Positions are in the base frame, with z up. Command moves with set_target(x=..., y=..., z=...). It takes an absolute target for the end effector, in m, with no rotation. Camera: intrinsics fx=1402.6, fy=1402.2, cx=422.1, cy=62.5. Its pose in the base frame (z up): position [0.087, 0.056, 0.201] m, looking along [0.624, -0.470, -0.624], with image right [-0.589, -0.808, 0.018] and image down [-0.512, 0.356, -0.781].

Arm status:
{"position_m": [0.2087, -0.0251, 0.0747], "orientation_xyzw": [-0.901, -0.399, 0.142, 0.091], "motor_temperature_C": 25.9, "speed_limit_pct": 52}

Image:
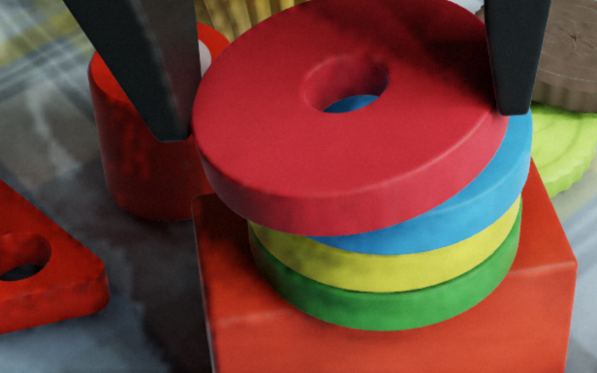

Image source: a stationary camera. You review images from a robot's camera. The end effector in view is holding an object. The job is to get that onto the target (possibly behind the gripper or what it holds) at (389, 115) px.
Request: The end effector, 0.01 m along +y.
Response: set_target(x=0.2087, y=-0.0151, z=0.0747)
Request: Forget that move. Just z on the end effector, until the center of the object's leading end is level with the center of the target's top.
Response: set_target(x=0.2087, y=-0.0251, z=0.0652)
